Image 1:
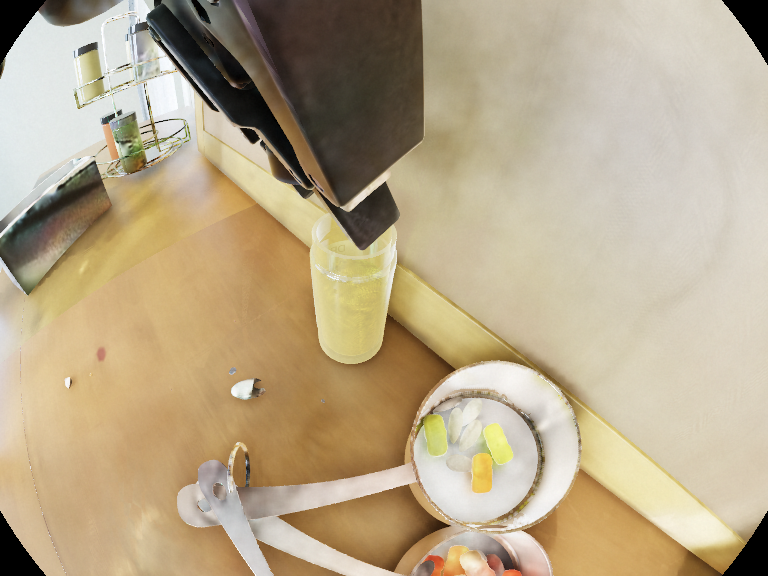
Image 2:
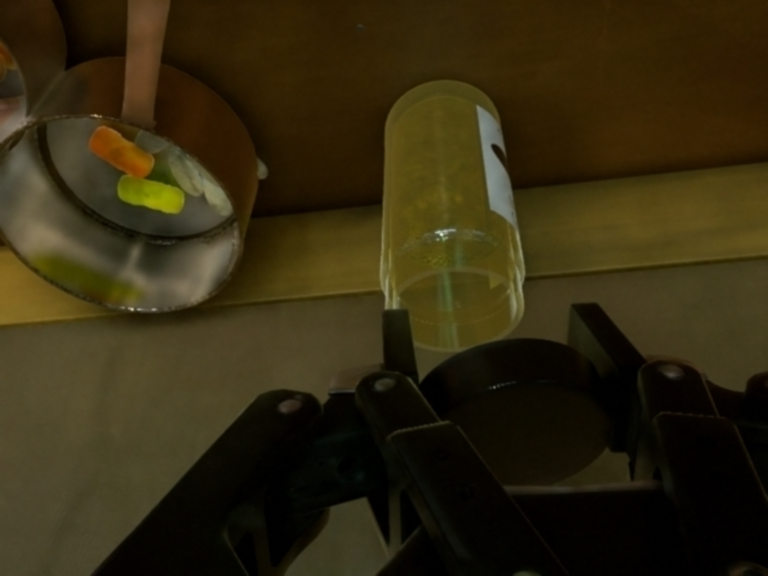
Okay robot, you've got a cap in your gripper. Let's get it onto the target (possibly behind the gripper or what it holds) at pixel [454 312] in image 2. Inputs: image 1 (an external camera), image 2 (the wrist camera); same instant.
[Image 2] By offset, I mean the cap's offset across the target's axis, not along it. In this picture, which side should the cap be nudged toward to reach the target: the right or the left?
It should be nudged toward the left.

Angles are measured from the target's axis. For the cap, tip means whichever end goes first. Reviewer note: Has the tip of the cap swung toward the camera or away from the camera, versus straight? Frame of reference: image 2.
The tip has swung 6° away from the camera.

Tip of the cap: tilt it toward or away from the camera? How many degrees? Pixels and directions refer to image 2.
Toward, 6°

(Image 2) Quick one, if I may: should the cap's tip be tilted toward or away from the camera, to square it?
Toward

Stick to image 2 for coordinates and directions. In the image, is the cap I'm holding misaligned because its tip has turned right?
No

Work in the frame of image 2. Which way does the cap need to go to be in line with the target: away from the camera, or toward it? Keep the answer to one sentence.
It needs to go away from the camera.

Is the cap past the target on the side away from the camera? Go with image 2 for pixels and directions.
No

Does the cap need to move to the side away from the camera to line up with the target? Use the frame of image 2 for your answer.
Yes
